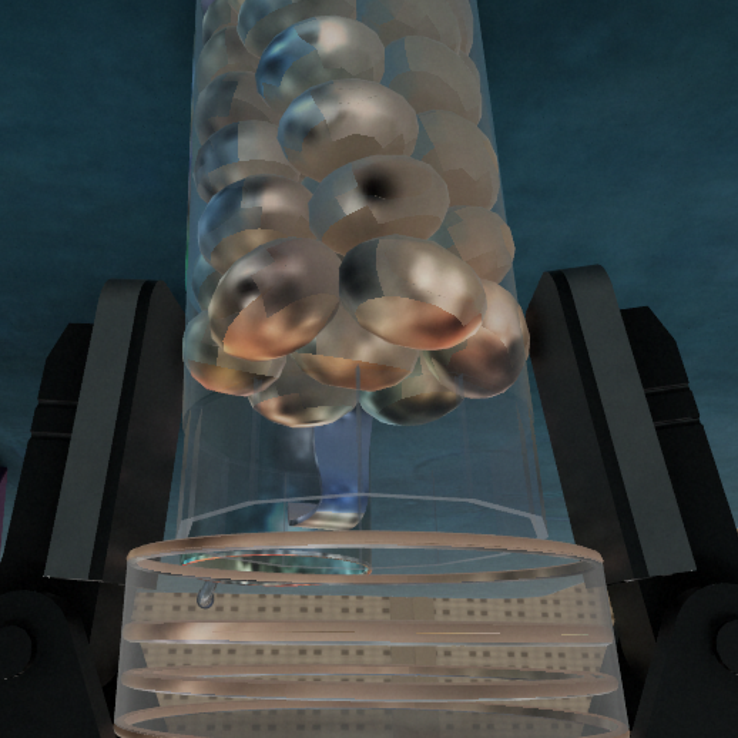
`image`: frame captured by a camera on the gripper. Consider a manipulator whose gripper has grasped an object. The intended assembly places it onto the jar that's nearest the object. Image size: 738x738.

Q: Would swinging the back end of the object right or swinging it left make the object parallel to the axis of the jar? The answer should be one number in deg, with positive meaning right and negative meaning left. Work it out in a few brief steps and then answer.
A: Leading end at (362, 558)
10 mm back along its center line: (362, 650)
If it were straight, that would be at (364, 649)
The difference has a component of 1.2 px left
At about 8.74 px/mm, that's 1.2 / 8.74 = 0.1 mm
Its back end leans asin(0.1 / 10) = 1° that way, so its leading end points right
Final answer: 1
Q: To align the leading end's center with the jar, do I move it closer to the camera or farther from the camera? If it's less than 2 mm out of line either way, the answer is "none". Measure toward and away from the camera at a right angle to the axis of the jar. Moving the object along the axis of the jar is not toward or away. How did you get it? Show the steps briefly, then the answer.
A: Leading end at (362, 558), jar at (360, 539)
Gap along the axis ≈ 3.9 mm
Pushed straight on, it lands at (361, 525)
Its miss has a component of 13.9 px closer to the camera
Scale that way ≈ 1.62 px/mm
Offset = 13.9 / 1.62 = 8.6 mm
Final answer: Farther
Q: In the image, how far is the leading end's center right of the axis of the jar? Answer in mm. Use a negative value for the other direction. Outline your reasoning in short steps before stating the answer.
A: Leading end at (362, 558), jar at (360, 539)
Gap along the axis ≈ 3.9 mm
Pushed straight on, it lands at (361, 525)
Its miss has a component of 0.9 px right
Scale that way ≈ 7.87 px/mm
Offset = 0.9 / 7.87 = 0.1 mm
Final answer: 0.1
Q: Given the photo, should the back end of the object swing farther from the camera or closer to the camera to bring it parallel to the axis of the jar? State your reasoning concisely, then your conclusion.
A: If it were straight, the object would be seen about 80° from end-on
It's seen about 85° from end-on
Its back end leans 85 - 80 = 5° farther from the camera, so its leading end points closer to the camera
Final answer: Closer
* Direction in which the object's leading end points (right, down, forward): [0.01, -0.91, 0.41]
